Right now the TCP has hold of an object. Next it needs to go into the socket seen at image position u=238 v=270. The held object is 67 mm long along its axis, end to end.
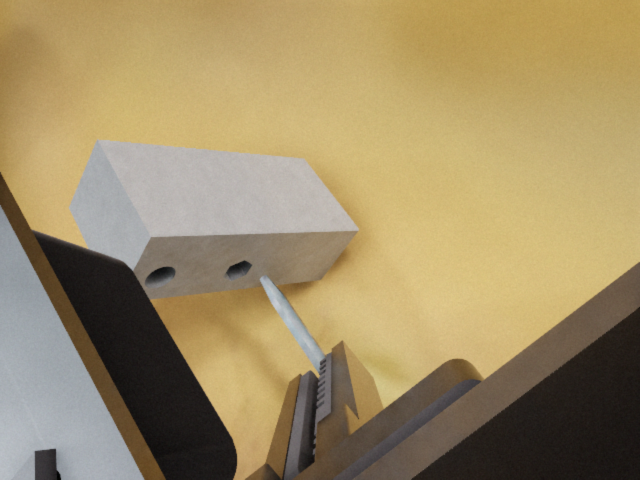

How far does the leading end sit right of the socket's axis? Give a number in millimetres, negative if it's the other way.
4.8
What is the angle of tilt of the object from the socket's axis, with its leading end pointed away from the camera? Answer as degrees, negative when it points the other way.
-4.5
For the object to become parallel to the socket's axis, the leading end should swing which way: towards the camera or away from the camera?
Away
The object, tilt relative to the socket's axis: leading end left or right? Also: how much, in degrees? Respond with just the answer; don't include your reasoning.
1.4° left
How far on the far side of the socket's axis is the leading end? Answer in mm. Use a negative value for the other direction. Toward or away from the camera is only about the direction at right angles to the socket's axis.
8.0
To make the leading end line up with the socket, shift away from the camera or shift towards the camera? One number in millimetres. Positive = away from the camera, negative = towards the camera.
-8.0
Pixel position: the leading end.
[263, 277]
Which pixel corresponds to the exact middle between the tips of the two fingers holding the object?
[331, 381]
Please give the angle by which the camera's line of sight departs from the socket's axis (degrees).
60.5
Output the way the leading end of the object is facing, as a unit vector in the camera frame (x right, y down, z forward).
[-0.55, -0.74, 0.39]
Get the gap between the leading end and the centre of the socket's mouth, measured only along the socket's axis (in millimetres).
1.6
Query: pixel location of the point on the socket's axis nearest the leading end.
[240, 275]
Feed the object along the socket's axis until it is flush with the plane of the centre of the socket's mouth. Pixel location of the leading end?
[260, 273]
